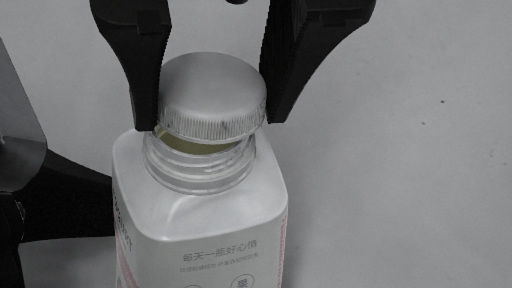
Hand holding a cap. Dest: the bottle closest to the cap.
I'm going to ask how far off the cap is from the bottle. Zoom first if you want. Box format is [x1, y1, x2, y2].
[80, 0, 310, 230]
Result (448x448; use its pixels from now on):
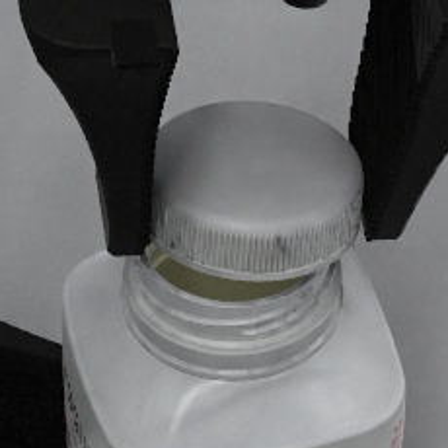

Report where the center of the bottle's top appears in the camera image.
(233,234)

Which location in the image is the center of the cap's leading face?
(248,212)

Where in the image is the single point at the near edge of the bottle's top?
(232,307)

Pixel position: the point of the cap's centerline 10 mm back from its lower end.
(252,167)

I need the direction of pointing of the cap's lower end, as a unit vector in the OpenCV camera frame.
[-0.08, 0.78, 0.62]

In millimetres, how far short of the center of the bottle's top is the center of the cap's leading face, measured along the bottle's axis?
5.8 mm

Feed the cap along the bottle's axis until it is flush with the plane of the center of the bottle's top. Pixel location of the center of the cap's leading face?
(248,235)

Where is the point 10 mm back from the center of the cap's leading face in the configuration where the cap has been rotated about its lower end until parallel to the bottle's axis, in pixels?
(249,172)

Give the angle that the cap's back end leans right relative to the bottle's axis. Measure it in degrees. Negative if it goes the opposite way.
3

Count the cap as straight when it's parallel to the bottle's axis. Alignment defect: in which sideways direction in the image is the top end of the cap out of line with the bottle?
Right

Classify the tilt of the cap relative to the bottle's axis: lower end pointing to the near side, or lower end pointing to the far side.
near side

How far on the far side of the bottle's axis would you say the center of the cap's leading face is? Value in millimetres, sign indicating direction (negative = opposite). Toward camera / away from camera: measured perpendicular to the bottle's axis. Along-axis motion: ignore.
-0.3
